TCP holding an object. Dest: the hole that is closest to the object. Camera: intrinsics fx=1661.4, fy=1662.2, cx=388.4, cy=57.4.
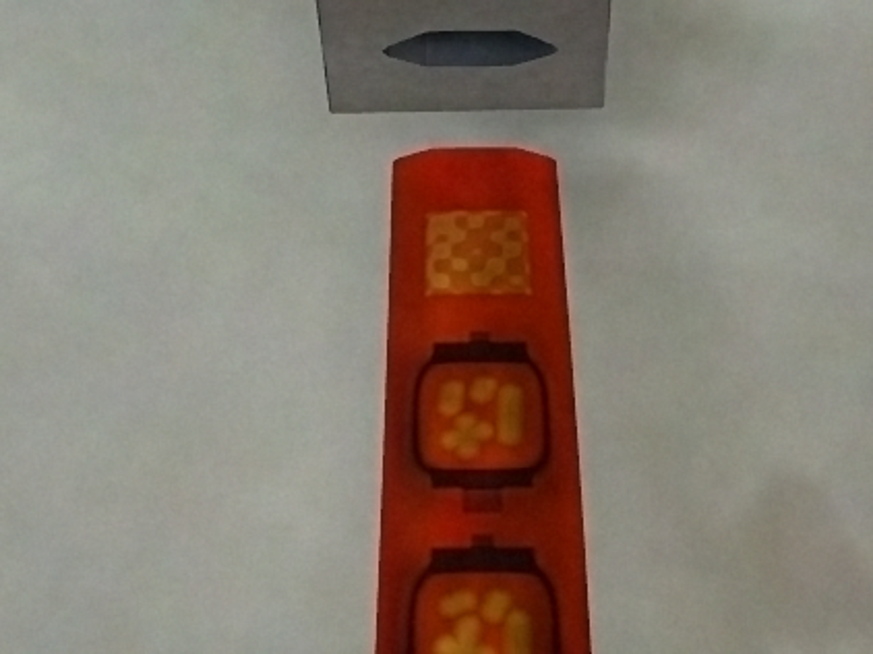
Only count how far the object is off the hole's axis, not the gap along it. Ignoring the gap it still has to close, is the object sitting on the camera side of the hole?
No

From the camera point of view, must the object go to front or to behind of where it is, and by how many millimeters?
To front, 7.0 mm

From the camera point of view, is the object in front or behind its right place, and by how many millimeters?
Behind, 7.0 mm

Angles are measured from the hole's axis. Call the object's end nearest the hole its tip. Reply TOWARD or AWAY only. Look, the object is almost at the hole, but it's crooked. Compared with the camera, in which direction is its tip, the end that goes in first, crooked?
AWAY

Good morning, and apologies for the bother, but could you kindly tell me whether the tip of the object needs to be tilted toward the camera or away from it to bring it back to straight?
Toward

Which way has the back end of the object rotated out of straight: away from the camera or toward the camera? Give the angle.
Toward the camera, 5.4°
